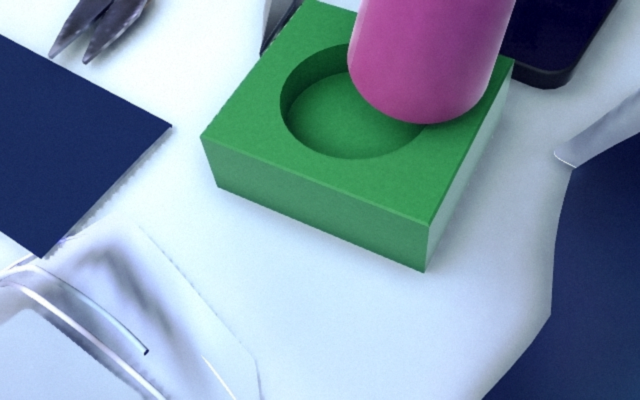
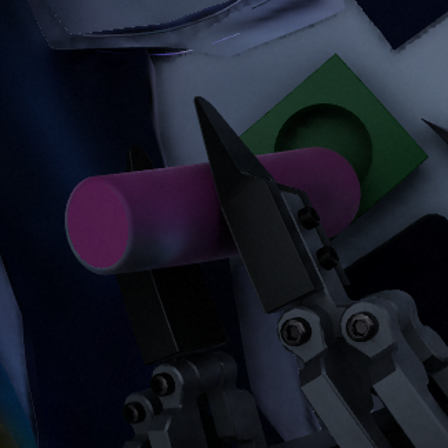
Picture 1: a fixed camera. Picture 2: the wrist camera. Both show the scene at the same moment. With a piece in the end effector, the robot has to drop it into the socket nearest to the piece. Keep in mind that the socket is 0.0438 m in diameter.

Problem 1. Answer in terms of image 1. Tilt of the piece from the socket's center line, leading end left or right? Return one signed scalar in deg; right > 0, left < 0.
-7
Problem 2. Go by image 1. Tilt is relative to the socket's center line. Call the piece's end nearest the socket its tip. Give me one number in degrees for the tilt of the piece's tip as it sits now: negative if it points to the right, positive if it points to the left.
+7°
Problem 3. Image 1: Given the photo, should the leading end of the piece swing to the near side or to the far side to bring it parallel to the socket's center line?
Near side
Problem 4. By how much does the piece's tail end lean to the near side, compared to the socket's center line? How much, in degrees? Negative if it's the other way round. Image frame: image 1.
10
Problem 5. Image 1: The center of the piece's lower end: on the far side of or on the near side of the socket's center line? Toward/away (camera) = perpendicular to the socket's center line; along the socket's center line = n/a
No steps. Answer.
Far side
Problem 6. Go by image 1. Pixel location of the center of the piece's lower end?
(419, 61)
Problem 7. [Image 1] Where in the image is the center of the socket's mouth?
(356, 97)
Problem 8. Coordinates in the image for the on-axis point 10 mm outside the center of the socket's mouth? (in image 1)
(355, 72)
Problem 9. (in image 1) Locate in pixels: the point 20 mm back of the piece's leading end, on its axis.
(433, 13)
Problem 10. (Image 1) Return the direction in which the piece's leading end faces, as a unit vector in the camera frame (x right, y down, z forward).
[-0.04, 0.40, 0.92]
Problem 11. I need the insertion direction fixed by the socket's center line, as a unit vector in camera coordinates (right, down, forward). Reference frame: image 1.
[0.08, 0.55, 0.83]
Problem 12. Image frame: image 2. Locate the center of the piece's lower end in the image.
(314, 193)
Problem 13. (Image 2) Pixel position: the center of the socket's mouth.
(322, 152)
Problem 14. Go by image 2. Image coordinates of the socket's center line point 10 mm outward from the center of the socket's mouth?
(320, 151)
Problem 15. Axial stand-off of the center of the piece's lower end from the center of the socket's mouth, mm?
8.5 mm
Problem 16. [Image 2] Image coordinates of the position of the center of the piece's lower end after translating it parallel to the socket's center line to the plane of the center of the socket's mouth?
(317, 193)
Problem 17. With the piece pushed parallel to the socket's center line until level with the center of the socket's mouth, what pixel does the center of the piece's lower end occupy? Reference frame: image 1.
(417, 82)
